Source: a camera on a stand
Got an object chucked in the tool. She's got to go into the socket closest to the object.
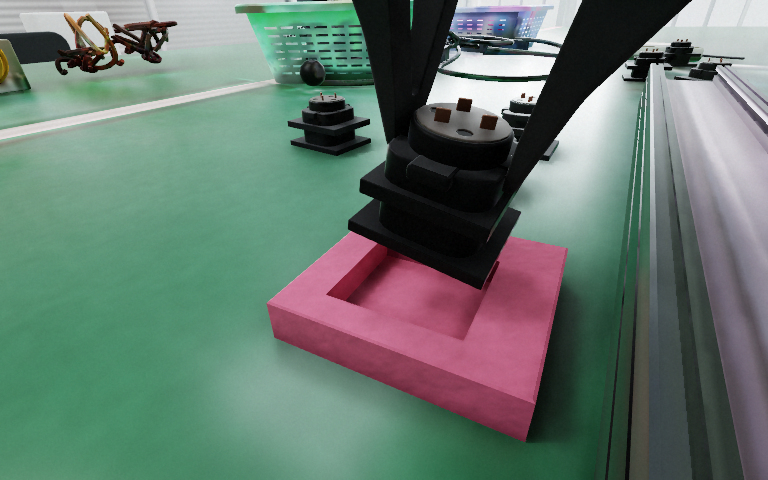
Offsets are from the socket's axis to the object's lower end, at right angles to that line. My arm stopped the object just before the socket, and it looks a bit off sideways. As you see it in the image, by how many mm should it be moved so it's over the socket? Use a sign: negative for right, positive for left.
+6.0 mm
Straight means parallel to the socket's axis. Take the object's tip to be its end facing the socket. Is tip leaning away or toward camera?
away
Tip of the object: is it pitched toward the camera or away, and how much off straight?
Away, 7.5°
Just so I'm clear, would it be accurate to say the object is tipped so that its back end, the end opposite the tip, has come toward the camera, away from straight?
Yes
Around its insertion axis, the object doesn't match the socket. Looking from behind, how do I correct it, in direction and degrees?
Counter-clockwise by 2.0°
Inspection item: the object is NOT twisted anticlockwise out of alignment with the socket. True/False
True
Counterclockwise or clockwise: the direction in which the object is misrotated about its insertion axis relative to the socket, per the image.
clockwise
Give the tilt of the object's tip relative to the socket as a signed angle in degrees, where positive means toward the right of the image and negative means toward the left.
-8.6°
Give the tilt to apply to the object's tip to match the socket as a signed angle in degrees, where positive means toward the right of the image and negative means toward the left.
+8.6°
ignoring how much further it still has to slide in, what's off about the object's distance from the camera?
it's too far
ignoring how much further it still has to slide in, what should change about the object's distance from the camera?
make it closer
